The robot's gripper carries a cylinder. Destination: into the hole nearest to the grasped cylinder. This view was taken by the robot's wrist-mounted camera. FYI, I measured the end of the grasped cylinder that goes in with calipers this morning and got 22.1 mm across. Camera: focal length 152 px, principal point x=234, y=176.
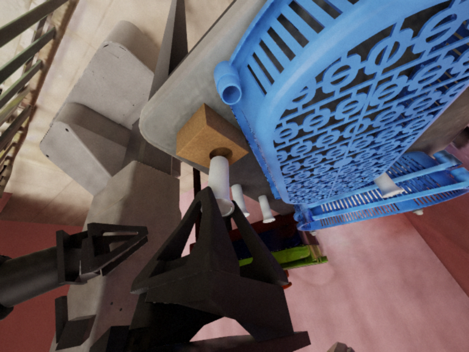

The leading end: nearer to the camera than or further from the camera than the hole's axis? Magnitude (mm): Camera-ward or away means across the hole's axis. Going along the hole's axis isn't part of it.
Further, 8.0 mm
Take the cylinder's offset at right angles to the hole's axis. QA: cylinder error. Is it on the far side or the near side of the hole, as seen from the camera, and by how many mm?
Far side, 8.0 mm
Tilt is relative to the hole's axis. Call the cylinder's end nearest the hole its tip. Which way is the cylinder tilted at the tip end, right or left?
Right
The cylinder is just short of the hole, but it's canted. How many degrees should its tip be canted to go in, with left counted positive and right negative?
+7°
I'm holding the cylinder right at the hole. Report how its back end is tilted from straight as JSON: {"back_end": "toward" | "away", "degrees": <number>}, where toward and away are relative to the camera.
{"back_end": "toward", "degrees": 15}
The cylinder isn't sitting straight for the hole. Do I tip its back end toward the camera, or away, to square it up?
Away
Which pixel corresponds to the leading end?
x=219, y=162
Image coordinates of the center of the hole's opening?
x=221, y=155
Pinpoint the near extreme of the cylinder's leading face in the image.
x=218, y=155
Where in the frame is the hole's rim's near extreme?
x=219, y=147
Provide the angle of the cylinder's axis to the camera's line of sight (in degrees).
39 degrees
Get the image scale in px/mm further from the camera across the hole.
0.5
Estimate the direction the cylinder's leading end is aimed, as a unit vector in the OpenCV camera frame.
[-0.04, -0.70, 0.72]
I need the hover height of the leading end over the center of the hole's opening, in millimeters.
4.7 mm
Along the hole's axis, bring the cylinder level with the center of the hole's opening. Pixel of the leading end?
x=219, y=159
